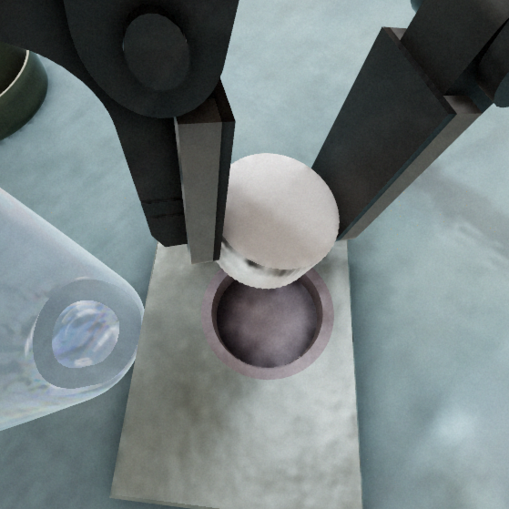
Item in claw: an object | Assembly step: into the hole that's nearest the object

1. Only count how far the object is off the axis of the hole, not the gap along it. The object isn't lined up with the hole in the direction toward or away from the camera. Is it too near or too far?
Too far

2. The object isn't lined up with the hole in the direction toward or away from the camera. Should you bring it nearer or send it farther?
Nearer

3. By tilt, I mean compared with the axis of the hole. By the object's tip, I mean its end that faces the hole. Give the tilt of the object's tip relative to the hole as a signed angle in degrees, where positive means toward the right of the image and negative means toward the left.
-15°

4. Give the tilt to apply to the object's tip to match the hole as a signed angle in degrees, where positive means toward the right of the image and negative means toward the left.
+15°

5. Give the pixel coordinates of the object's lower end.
(261, 237)

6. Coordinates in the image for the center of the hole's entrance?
(266, 309)

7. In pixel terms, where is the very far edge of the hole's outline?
(266, 259)

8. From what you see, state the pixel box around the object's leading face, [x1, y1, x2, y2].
[207, 191, 312, 290]

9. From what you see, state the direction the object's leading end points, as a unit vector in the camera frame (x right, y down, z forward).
[-0.17, 0.27, 0.95]

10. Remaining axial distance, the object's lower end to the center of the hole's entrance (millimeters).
Hard to tell when looking along the axis: probably 9 to 20 mm. A look from the side would settle it.

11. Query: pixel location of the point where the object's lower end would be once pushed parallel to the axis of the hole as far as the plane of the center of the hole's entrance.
(261, 259)

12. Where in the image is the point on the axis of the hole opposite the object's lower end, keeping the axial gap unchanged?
(266, 297)

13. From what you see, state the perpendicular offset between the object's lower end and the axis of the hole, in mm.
18
